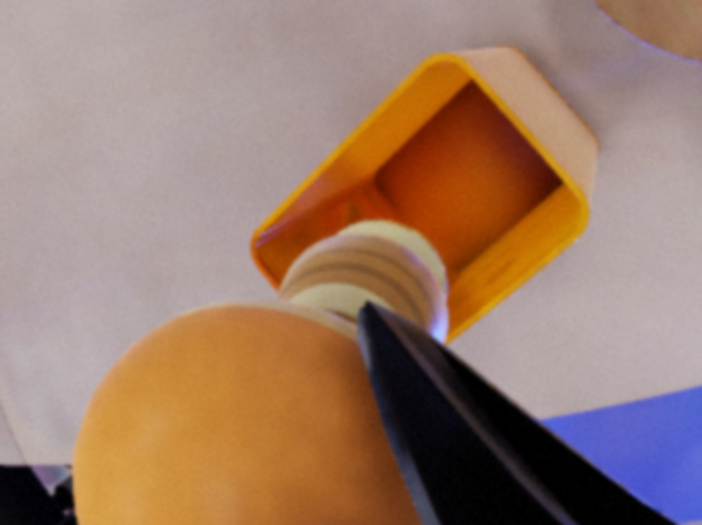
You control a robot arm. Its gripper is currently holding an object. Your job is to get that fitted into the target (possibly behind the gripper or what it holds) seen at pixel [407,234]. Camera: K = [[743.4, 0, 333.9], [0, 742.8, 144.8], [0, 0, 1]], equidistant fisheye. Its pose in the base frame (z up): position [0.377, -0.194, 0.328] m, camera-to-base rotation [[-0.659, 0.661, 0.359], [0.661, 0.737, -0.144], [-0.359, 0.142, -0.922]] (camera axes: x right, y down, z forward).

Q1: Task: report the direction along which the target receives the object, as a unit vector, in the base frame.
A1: [0.00, 0.00, -1.00]

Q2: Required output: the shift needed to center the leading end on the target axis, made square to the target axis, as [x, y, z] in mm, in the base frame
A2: [0.7, -4.0, 0.0]

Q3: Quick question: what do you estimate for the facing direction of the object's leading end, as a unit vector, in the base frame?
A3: [0.12, -0.07, -0.99]

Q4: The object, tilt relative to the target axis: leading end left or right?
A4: Left

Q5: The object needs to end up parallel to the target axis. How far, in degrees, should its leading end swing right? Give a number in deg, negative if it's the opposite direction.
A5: 7

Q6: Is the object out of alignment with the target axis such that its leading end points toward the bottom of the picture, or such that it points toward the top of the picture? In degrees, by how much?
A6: 2° down

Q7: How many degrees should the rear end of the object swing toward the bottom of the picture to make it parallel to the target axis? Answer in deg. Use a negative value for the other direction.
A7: 2

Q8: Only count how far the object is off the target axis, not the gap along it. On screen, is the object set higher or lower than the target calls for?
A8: lower

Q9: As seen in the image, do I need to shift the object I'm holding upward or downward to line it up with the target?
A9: upward

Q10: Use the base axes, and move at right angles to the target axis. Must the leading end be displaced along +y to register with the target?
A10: No

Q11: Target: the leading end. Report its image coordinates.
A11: (380, 285)

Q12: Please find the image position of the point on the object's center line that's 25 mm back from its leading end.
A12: (356, 323)

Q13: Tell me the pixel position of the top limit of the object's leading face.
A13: (381, 219)

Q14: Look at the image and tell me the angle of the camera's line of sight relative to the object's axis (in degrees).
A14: 20

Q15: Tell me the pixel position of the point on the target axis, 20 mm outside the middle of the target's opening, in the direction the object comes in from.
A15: (385, 255)

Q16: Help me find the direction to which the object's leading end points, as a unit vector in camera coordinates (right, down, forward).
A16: [0.24, -0.11, 0.97]

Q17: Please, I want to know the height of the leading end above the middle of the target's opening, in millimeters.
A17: 35

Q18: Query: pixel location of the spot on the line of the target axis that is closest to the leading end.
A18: (366, 273)

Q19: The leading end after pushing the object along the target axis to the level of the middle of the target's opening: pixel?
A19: (419, 244)
